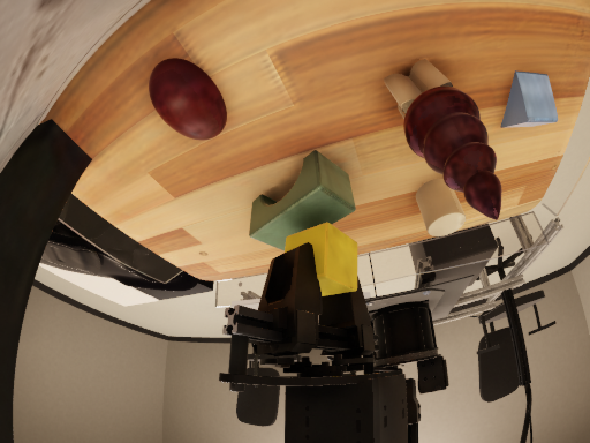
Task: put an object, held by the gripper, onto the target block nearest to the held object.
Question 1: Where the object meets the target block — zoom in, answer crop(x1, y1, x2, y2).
crop(200, 120, 460, 380)
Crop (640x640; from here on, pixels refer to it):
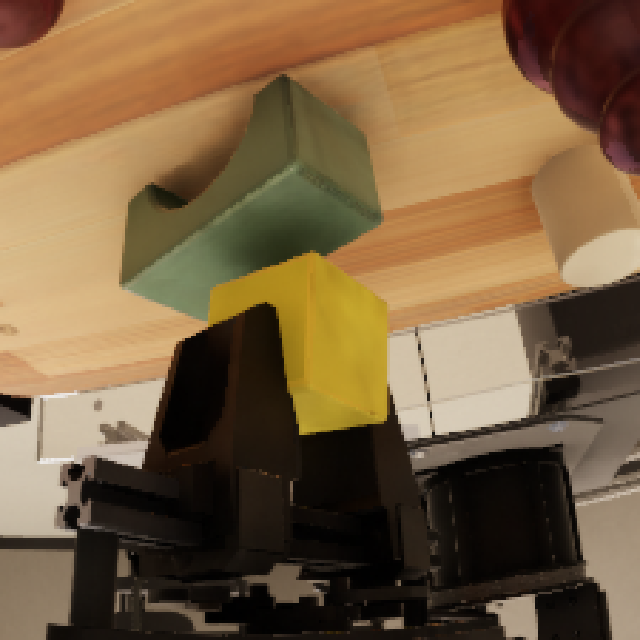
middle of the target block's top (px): [243, 259]
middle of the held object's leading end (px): [301, 293]
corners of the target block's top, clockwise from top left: [117, 290], [294, 163], [386, 224], [207, 326]
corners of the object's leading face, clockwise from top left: [210, 285], [313, 247], [389, 301], [291, 329]
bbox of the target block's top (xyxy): [117, 163, 386, 326]
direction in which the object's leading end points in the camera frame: [0.09, -0.86, 0.50]
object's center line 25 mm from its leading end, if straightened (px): [309, 396]
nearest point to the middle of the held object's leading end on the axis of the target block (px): [244, 292]
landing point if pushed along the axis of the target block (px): [298, 261]

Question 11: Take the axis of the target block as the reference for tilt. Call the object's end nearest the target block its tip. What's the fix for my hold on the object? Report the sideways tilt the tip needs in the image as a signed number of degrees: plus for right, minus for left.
-6.7°

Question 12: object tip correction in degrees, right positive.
-6.7

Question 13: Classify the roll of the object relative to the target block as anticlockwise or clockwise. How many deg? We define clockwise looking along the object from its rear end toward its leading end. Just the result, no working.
clockwise, 4.9°
